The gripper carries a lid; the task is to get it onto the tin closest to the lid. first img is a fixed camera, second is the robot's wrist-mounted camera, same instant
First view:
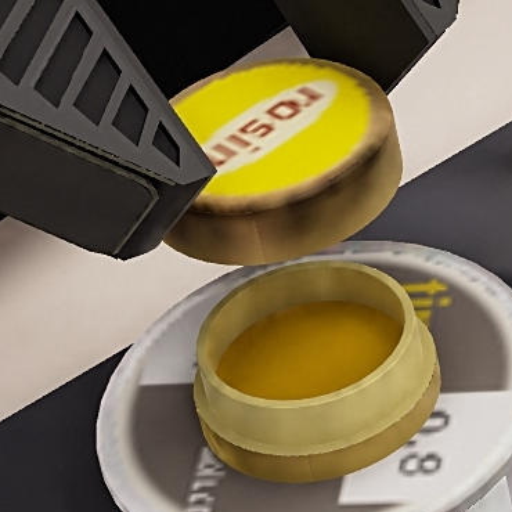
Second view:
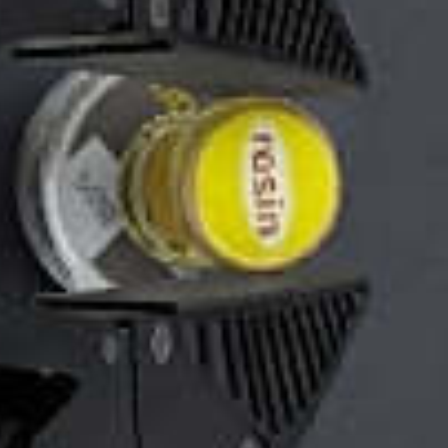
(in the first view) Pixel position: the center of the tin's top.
(304, 331)
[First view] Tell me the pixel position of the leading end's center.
(274, 184)
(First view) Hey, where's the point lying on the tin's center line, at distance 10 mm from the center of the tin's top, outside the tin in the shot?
(289, 267)
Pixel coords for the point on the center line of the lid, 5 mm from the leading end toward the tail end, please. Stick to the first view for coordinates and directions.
(266, 149)
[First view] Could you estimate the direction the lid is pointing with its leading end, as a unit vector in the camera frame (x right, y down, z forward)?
[0.22, 0.74, 0.64]
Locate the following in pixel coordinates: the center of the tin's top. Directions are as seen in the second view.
(207, 188)
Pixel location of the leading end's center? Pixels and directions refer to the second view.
(249, 185)
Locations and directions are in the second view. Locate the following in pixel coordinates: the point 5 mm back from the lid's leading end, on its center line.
(259, 184)
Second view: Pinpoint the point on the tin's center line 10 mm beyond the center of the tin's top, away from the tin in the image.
(226, 189)
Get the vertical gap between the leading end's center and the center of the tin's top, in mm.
22.0 mm
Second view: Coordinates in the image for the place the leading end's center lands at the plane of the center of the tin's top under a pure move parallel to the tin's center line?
(206, 185)
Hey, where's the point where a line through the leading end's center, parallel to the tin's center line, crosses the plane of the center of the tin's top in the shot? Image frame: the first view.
(308, 327)
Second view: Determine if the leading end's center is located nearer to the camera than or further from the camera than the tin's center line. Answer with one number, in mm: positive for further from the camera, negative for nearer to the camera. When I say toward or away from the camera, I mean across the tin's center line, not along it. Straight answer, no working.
-0.2
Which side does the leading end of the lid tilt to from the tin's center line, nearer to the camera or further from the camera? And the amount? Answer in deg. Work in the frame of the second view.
Further, 2 degrees
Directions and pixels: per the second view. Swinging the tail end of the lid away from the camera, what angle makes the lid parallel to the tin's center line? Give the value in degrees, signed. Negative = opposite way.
2
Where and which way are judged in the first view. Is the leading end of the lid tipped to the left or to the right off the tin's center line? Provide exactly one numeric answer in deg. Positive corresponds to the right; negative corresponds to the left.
0
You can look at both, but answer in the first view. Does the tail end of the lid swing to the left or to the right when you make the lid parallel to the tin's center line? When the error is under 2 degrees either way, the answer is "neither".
neither
